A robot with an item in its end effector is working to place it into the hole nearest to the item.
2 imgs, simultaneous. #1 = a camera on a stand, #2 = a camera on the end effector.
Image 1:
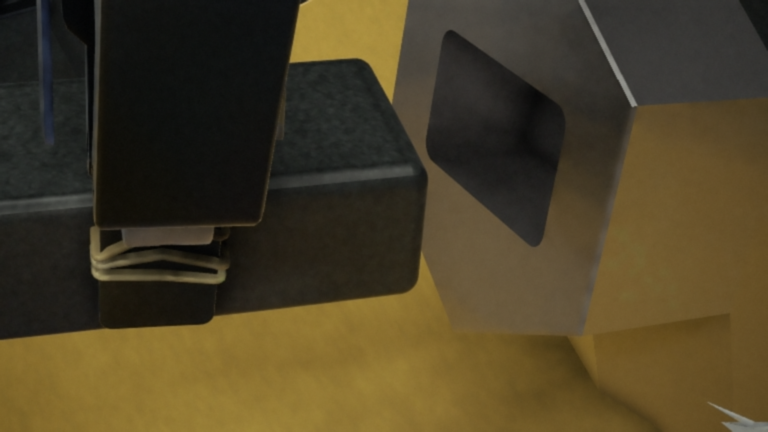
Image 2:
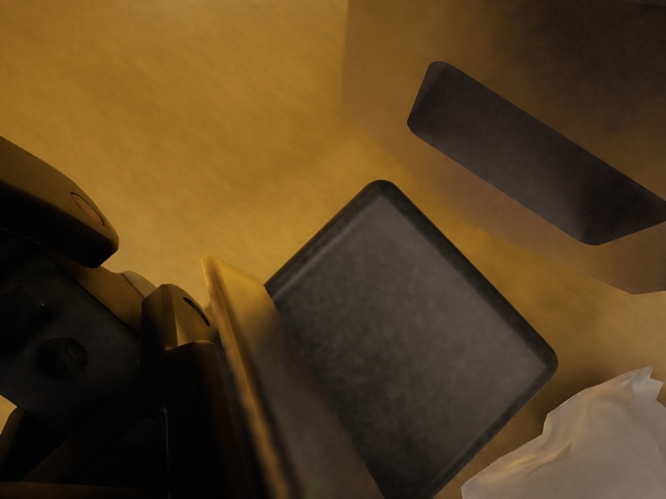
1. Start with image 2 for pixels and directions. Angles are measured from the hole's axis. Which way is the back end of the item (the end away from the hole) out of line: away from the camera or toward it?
Away from the camera
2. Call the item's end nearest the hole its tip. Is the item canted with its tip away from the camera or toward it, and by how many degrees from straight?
Tip toward the camera, 5°
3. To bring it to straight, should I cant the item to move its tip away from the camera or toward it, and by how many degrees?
Tip away from the camera, 5°
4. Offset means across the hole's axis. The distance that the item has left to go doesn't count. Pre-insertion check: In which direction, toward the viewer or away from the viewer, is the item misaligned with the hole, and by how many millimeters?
Away from the viewer, 6.5 mm
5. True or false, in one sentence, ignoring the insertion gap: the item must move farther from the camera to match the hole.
False, it must not move farther from the camera.
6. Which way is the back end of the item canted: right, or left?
It's canted left.
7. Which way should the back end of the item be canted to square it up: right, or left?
It should be canted right.
